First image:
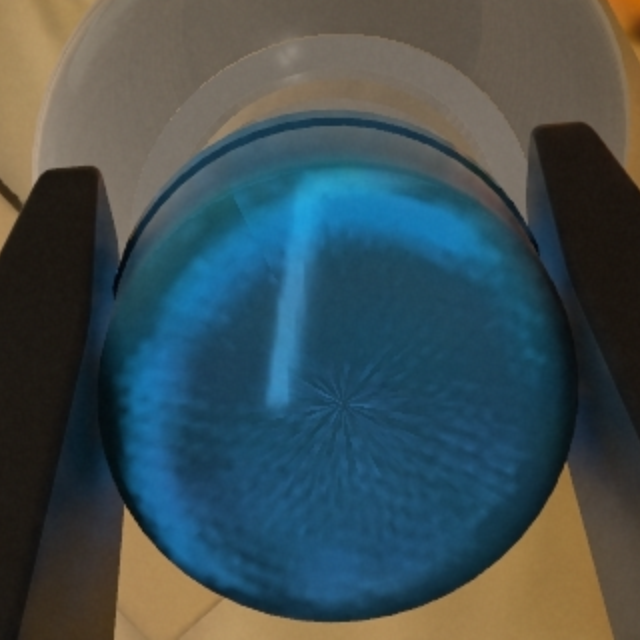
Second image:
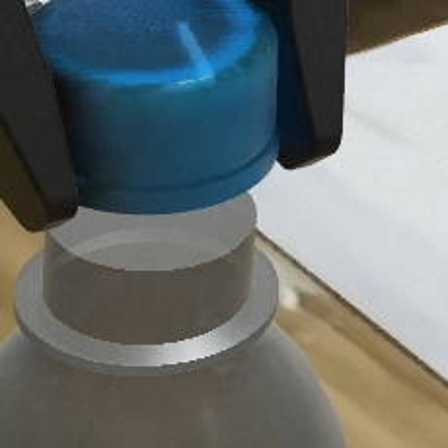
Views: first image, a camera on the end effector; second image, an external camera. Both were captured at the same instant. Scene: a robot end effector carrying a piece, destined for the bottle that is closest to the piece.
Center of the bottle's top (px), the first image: (333, 264)
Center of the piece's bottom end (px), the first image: (331, 326)
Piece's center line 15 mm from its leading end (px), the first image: (343, 398)
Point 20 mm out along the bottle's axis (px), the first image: (347, 347)
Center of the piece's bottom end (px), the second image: (147, 146)
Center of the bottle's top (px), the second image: (150, 212)
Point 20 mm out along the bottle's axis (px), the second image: (149, 68)
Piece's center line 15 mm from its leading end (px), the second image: (145, 36)
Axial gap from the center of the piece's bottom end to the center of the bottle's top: 8 mm
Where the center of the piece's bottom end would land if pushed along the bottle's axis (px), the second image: (147, 202)
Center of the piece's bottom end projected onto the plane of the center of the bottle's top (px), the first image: (327, 294)
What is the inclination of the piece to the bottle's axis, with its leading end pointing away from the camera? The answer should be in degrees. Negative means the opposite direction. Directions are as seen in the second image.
0
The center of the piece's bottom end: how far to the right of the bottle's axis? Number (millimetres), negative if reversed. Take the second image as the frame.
0
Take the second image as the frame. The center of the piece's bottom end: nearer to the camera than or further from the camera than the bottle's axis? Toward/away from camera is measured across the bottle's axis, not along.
Further
